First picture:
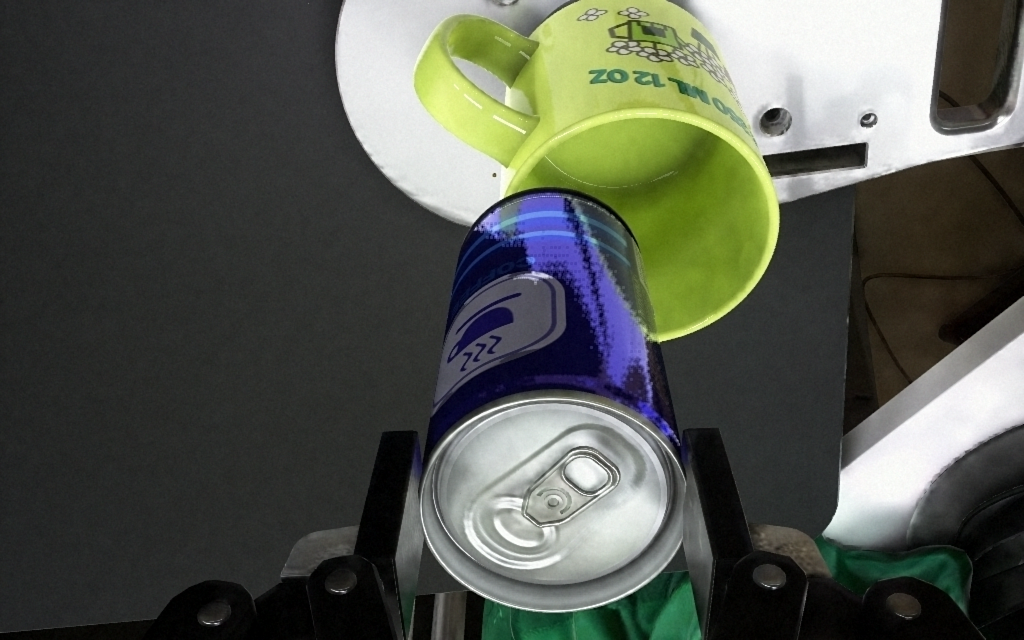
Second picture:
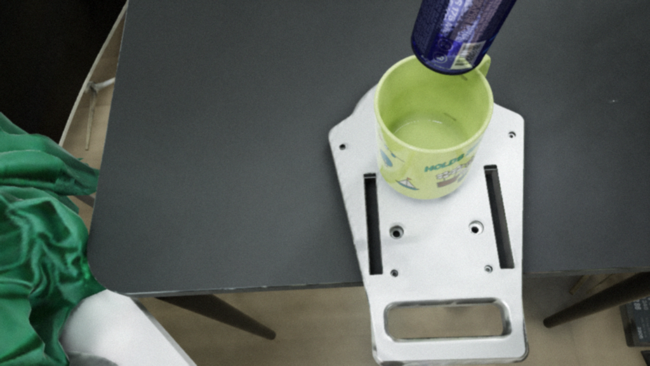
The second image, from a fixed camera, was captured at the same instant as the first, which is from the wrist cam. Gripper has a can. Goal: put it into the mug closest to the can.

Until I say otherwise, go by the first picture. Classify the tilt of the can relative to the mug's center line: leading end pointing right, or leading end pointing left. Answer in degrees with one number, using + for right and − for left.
-1

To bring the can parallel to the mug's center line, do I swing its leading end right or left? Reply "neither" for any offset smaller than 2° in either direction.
neither

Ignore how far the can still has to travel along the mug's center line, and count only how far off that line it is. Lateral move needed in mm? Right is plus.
26.6 mm

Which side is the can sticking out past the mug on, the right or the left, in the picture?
left

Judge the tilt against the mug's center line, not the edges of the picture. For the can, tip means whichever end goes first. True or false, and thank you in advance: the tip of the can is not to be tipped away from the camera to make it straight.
True

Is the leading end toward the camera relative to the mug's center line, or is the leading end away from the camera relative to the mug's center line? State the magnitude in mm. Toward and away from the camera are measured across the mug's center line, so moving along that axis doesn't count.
toward, 9.6 mm

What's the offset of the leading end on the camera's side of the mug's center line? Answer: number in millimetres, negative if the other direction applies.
9.6
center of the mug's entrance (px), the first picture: (637, 237)
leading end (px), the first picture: (549, 273)
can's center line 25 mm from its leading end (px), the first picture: (550, 315)
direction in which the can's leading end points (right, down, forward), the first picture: [0.03, -0.47, 0.88]
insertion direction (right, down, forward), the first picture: [0.01, -0.62, 0.79]
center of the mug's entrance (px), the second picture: (432, 100)
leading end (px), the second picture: (447, 44)
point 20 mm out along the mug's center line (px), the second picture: (435, 84)
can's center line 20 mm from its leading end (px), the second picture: (456, 24)
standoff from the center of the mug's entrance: 28.2 mm
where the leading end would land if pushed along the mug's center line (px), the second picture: (443, 68)
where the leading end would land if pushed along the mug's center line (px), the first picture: (548, 219)
